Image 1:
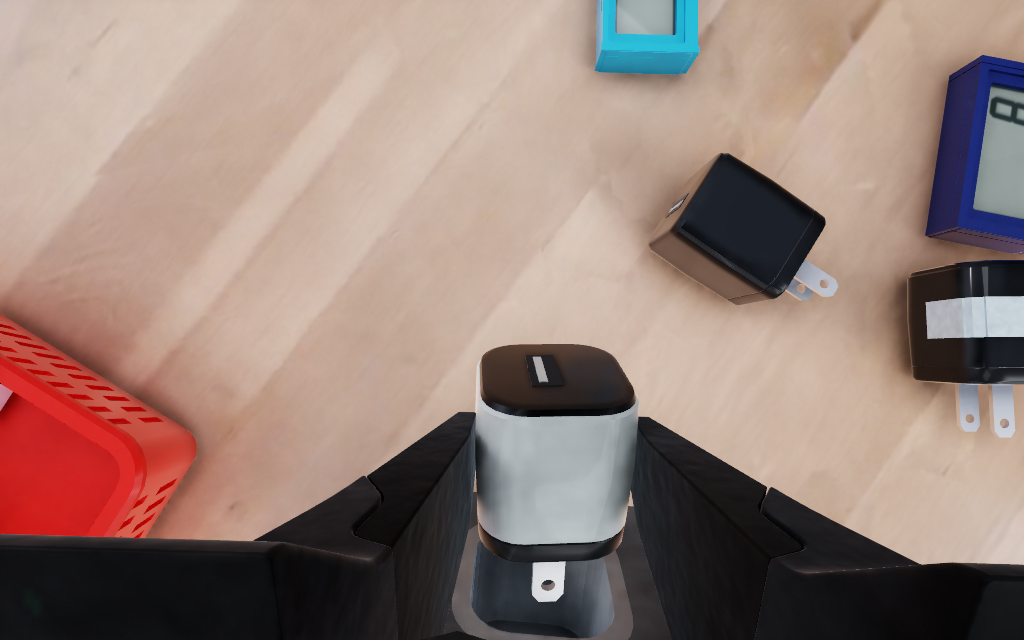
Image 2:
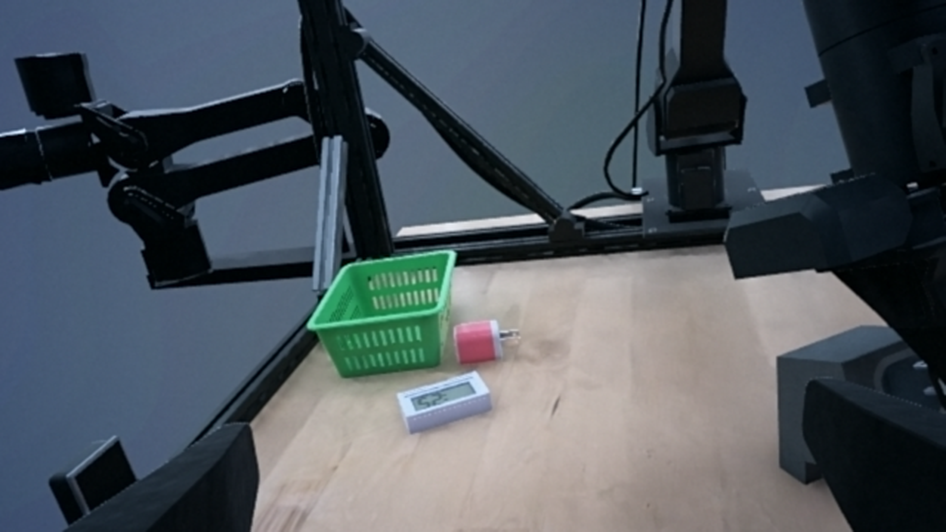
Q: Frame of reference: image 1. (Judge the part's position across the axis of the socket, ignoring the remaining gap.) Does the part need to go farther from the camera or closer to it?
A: Farther from the camera, by 7 mm.
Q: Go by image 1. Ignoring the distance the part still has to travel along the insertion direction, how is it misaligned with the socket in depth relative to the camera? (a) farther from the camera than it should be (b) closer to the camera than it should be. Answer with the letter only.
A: b
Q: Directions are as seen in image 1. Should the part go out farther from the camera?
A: Yes
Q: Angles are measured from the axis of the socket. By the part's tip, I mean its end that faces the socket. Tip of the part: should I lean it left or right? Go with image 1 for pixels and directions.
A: Left.
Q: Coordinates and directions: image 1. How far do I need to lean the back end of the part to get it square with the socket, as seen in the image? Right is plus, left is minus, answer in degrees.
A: 3.3°
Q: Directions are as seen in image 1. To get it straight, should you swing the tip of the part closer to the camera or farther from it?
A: closer
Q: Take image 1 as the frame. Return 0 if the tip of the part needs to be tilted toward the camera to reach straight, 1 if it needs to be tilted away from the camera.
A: 0
